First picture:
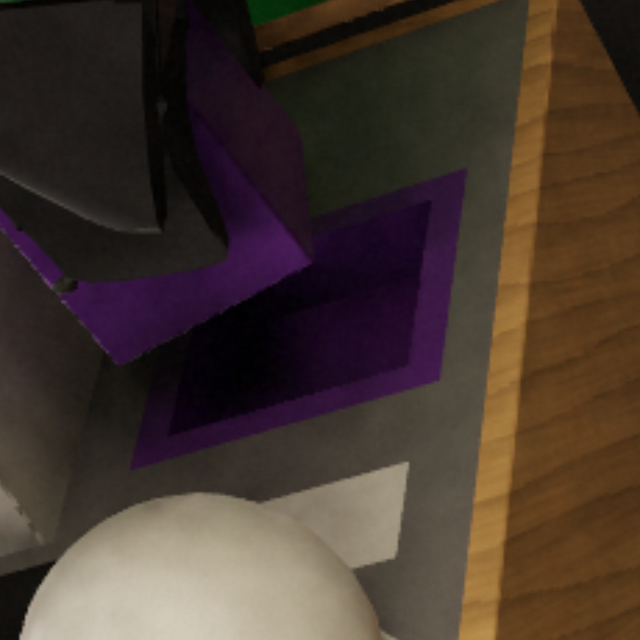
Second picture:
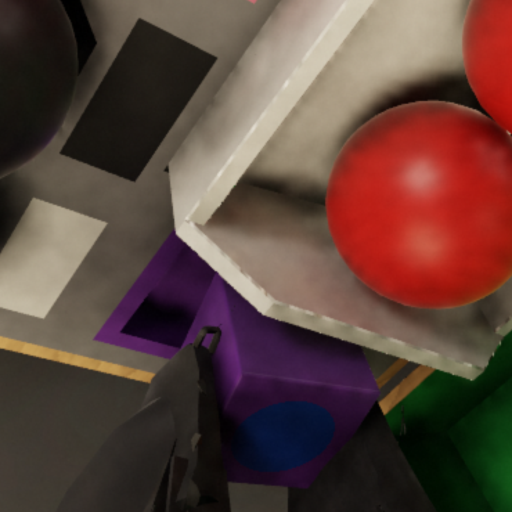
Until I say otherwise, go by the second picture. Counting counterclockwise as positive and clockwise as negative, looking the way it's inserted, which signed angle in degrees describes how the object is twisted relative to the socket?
11.3°
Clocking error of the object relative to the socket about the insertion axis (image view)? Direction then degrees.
CCW 11.3 deg
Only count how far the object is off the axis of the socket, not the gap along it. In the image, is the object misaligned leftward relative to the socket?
No
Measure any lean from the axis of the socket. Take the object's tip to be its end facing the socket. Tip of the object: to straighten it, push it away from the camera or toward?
Toward
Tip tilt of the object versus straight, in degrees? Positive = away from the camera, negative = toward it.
+5.8°
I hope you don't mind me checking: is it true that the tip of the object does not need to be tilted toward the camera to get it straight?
No
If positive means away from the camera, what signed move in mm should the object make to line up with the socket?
+2 mm
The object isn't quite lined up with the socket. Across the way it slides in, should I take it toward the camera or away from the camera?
away
